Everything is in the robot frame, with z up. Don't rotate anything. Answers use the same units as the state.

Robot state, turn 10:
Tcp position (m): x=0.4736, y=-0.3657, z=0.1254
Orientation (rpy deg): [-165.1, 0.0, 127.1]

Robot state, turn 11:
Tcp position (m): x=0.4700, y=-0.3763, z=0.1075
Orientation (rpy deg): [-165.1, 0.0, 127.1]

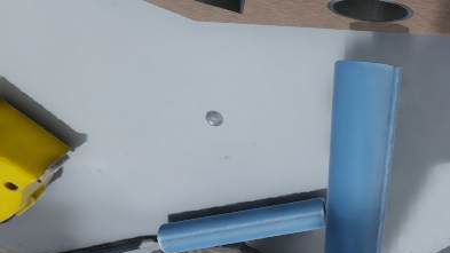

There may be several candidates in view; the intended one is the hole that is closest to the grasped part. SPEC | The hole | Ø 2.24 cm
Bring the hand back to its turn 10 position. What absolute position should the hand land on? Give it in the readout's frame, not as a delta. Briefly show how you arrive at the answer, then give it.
Now at x=0.4700, y=-0.3763, z=0.1075
Move by x=0.0036, y=0.0106, z=0.0179
x: 0.4700 + 0.0036 = 0.4736
y: -0.3763 + 0.0106 = -0.3657
z: 0.1075 + 0.0179 = 0.1254
Answer: x=0.4736, y=-0.3657, z=0.1254
